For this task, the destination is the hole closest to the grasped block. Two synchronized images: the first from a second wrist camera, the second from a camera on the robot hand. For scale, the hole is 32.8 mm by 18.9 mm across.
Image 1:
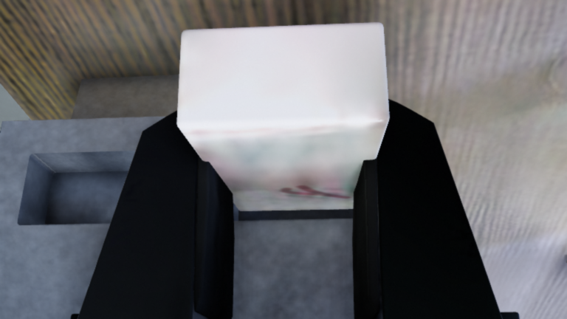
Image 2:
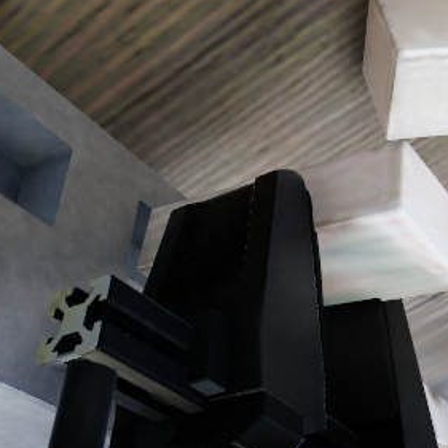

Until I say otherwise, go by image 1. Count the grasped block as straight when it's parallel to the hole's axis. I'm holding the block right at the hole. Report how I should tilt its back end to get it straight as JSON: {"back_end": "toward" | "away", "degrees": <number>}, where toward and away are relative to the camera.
{"back_end": "away", "degrees": 6}

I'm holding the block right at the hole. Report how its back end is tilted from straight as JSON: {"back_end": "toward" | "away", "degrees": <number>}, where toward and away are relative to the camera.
{"back_end": "toward", "degrees": 6}

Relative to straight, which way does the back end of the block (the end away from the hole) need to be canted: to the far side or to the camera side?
Far side
